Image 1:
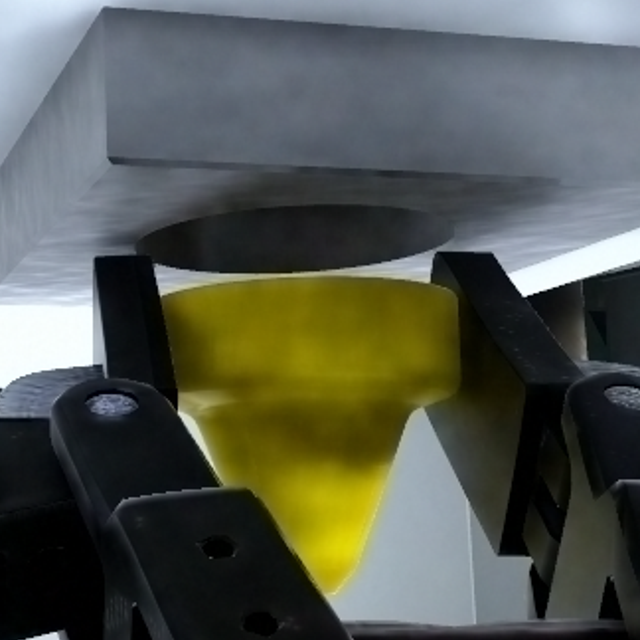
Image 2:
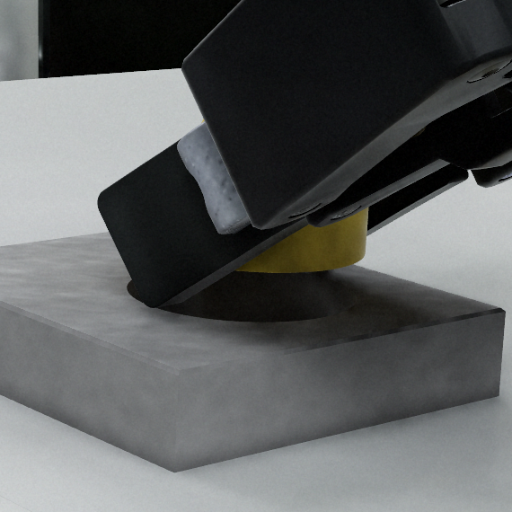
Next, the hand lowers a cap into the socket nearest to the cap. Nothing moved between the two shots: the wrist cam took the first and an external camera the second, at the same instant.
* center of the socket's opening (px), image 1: x=292, y=243
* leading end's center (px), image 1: x=297, y=304
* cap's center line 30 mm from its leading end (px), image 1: x=304, y=550
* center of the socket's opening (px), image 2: x=241, y=291
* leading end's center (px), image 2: x=254, y=247
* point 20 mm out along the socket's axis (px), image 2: x=247, y=178
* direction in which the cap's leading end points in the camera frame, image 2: [-0.05, 0.98, 0.20]
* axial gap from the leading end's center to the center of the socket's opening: 8 mm
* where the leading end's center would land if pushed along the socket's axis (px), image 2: x=251, y=293
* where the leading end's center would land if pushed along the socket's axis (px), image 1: x=294, y=239
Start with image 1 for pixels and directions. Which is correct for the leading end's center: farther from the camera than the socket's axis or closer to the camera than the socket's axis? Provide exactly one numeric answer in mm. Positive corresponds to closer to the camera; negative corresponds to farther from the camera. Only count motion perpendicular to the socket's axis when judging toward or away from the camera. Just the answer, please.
2
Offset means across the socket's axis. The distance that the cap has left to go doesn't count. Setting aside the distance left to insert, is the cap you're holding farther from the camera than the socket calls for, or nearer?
Nearer
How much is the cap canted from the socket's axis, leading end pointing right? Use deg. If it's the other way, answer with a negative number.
1
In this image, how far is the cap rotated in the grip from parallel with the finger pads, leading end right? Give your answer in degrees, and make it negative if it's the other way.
0
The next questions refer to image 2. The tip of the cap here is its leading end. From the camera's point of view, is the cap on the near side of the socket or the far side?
The near side.
